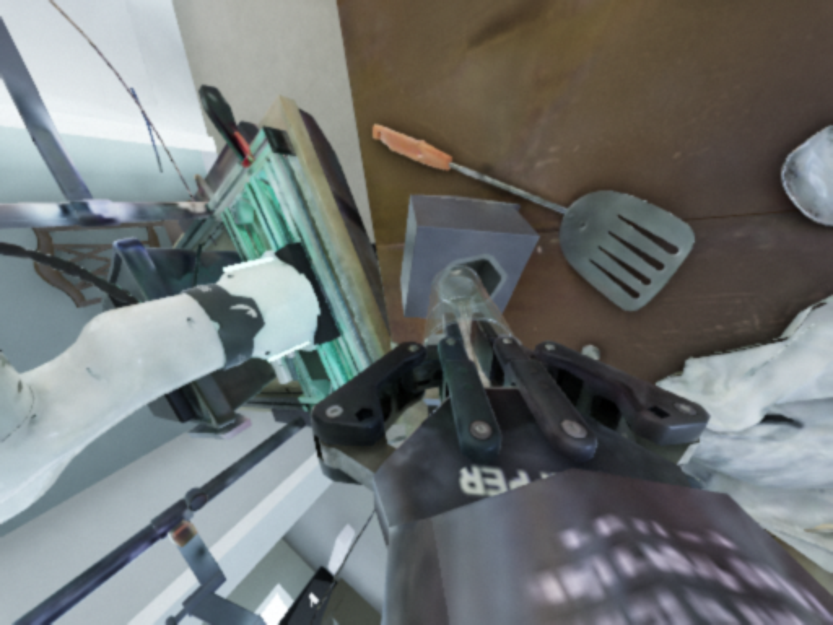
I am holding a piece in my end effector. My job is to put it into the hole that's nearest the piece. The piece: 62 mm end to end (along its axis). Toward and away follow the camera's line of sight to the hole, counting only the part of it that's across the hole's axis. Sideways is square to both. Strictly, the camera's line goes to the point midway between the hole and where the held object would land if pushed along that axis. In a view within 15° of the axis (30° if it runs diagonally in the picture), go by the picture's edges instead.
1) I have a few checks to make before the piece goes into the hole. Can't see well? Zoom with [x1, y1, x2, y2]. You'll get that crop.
[380, 200, 550, 370]
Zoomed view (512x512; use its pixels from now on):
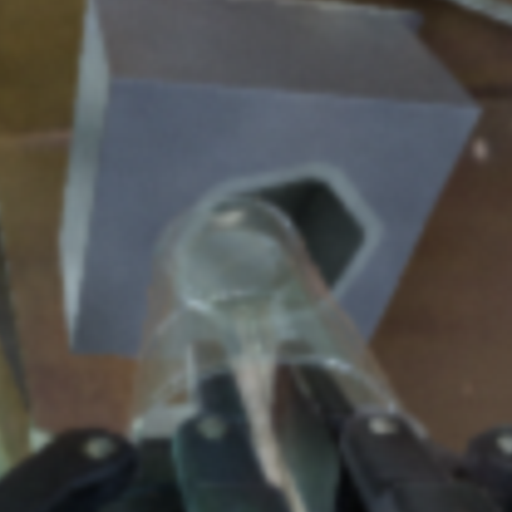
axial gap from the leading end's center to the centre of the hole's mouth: 2.6 mm
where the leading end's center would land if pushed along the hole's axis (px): (223, 246)
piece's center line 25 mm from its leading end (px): (238, 322)
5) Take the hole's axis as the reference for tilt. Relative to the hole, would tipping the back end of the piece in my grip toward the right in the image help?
Yes
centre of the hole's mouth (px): (273, 254)
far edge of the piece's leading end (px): (245, 302)
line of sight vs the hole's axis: 41 degrees
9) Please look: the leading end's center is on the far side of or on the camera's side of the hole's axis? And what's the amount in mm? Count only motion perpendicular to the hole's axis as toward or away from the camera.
camera's side, 8.4 mm
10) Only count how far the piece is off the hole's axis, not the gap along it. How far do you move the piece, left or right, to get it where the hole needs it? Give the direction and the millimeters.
10.9 mm right
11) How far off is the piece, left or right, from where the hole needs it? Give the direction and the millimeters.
10.9 mm left
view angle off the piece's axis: 39 degrees
